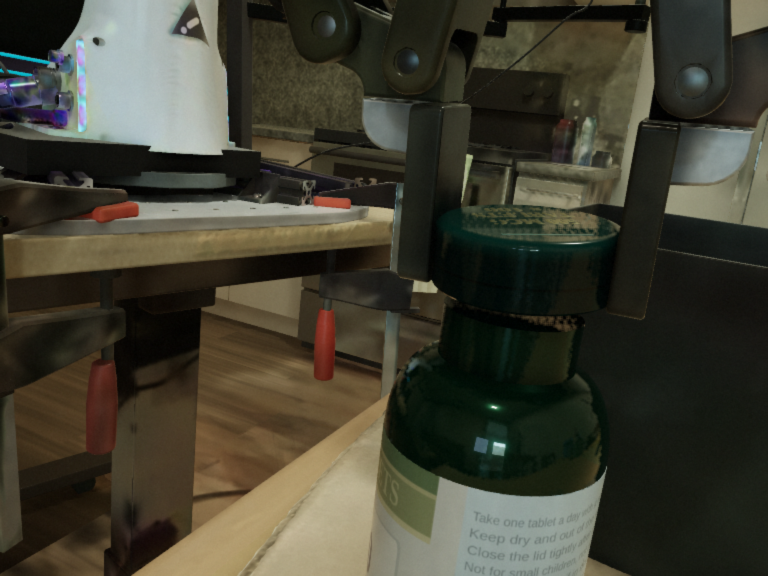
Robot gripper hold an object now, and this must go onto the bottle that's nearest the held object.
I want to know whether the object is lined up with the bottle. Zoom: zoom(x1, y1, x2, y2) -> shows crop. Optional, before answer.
zoom(390, 150, 680, 440)
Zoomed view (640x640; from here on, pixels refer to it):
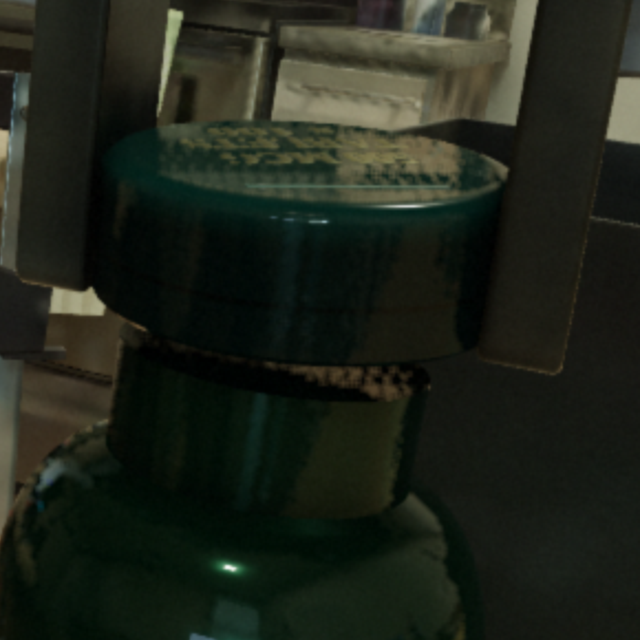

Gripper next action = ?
Swing the object's rear end 4° to the right and 5° further from the camera, pivoting on its lower end. Shift the object 1.0 mm to the left and 1.3 mm nearer to the camera. Then slide it straight on.
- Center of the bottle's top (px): [272, 351]
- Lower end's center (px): [293, 297]
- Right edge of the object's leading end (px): [504, 317]
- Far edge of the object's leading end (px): [300, 244]
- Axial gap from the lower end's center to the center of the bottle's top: 5.5 mm
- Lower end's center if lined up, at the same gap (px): [281, 298]
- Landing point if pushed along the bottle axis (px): [284, 350]
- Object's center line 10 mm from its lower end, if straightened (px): [309, 198]
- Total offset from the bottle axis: 1.7 mm
